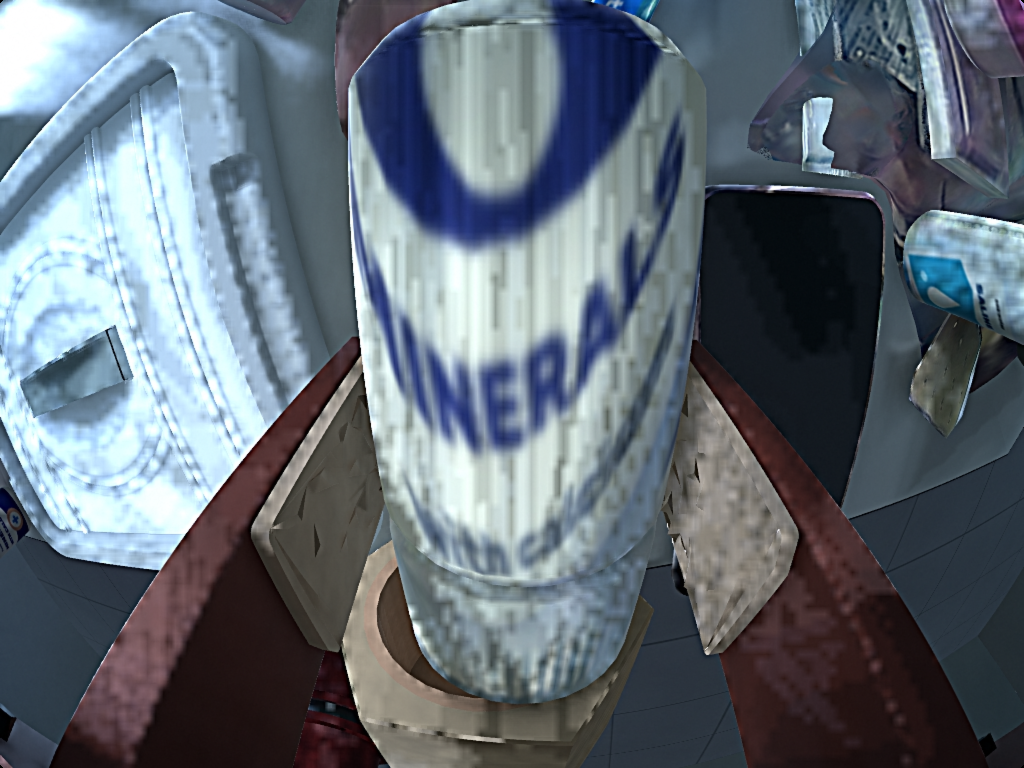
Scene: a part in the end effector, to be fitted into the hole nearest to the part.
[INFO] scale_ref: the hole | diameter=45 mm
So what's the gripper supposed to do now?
Move the part 0.72 cm left and 0.36 cm to the far side. Then guide it straight in.
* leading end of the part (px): [520, 616]
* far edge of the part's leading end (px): [517, 546]
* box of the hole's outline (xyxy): [377, 533, 594, 697]
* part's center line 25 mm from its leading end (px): [522, 525]
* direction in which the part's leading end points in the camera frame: [0.00, 0.92, 0.39]
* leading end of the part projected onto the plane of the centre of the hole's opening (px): [520, 617]
